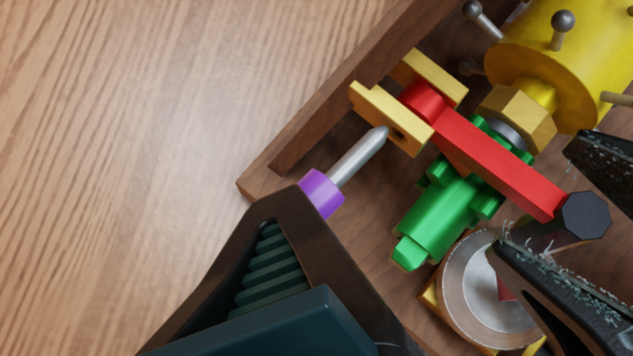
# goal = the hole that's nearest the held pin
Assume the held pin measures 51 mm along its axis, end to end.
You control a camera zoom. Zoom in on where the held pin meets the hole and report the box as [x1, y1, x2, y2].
[280, 60, 430, 210]
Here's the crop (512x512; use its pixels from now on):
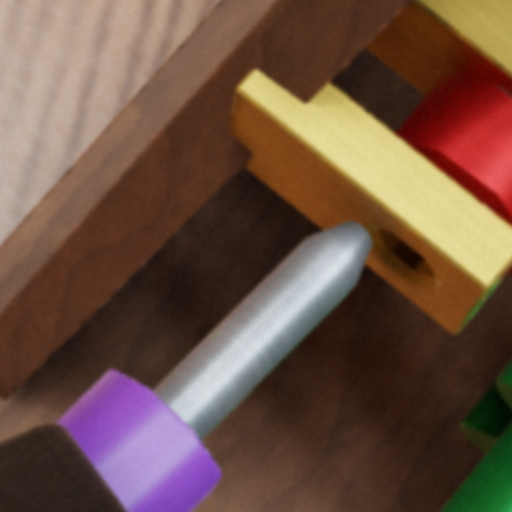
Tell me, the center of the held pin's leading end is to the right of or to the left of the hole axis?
left
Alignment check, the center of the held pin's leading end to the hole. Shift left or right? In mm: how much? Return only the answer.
right, 4 mm
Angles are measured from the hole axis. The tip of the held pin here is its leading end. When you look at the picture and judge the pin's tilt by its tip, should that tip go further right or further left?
The tip should go further left.
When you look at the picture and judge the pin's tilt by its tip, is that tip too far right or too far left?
The tip is too far right.
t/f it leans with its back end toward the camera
true
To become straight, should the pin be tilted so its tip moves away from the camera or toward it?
It should be tilted so its tip moves toward the camera.
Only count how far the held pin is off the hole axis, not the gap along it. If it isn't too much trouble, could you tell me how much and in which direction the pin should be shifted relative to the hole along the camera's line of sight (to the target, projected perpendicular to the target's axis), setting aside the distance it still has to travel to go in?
3 mm away from the camera
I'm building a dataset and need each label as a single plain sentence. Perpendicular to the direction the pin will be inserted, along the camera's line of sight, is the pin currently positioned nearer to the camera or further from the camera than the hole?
It is positioned nearer to the camera.
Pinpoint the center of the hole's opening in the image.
[401, 258]
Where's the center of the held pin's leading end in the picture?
[361, 231]
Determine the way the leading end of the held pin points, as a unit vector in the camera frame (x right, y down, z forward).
[0.69, -0.69, 0.22]
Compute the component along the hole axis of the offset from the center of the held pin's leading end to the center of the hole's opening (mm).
1 mm
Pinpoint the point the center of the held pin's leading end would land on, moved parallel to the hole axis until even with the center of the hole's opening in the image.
[371, 219]
